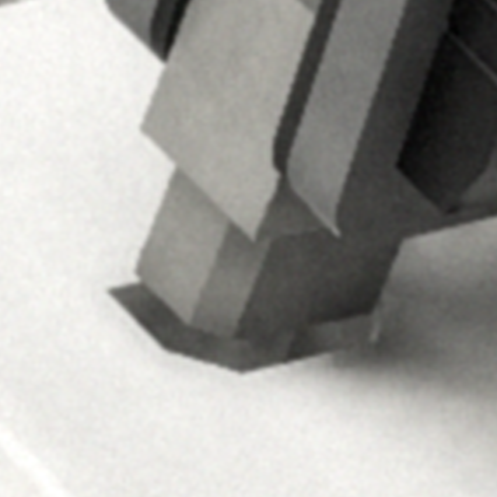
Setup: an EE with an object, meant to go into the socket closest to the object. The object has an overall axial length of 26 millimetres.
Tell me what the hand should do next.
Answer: Tilt the object's back end 3.2 degrees left and 3.1 degrees closer to the camera, pivoting on its lower end. Then push it straight in.
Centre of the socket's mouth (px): (263, 307)
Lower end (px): (264, 290)
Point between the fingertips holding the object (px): (367, 17)
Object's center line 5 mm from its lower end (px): (289, 228)
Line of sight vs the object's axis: 59.4 degrees
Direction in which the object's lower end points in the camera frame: [-0.33, 0.80, 0.50]
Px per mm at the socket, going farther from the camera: 8.7
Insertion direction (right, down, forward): [-0.26, 0.79, 0.55]
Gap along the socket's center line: 1.2 mm
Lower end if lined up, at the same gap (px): (268, 293)
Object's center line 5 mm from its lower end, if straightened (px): (285, 228)
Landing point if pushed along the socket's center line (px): (259, 304)
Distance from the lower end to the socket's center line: 0.3 mm
